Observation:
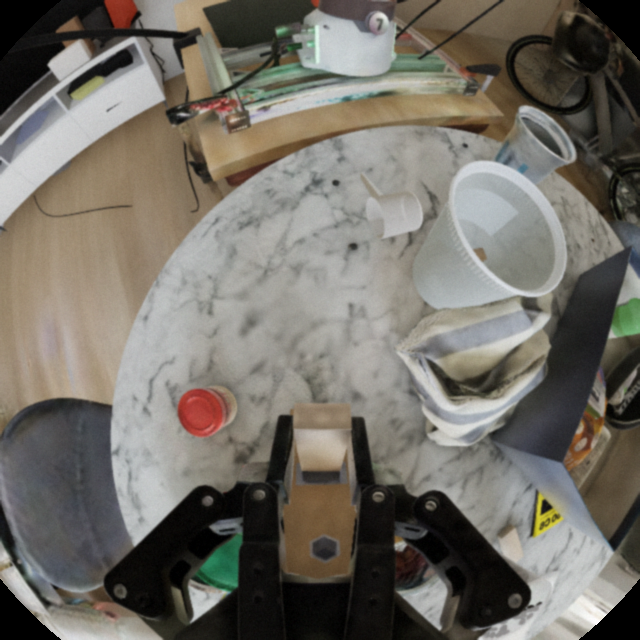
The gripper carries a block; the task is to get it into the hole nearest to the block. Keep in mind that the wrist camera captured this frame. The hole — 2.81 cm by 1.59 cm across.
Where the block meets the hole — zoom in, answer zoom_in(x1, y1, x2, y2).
zoom_in(190, 330, 420, 560)
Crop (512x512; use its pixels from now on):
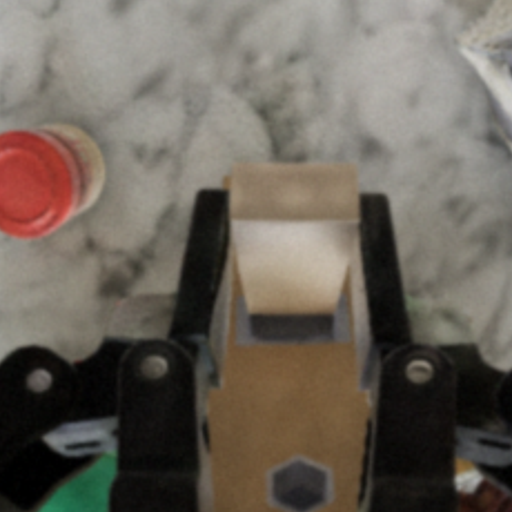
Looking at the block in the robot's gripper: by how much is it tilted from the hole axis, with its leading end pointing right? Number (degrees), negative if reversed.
-0.6
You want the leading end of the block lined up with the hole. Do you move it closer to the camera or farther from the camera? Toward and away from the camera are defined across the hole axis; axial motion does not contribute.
closer
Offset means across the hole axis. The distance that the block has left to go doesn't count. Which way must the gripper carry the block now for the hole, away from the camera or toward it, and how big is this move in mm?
Toward the camera, 2.7 mm.
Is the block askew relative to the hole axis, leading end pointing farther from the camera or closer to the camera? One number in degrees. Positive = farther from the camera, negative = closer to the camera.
21.3
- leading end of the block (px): (291, 294)
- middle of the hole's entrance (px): (292, 319)
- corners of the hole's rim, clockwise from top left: (247, 300), (335, 297), (340, 337), (246, 341)
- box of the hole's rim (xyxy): [246, 297, 340, 341]
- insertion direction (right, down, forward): [0.01, 0.91, 0.41]
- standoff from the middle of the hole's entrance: 10.0 mm
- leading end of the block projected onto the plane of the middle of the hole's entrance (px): (291, 312)
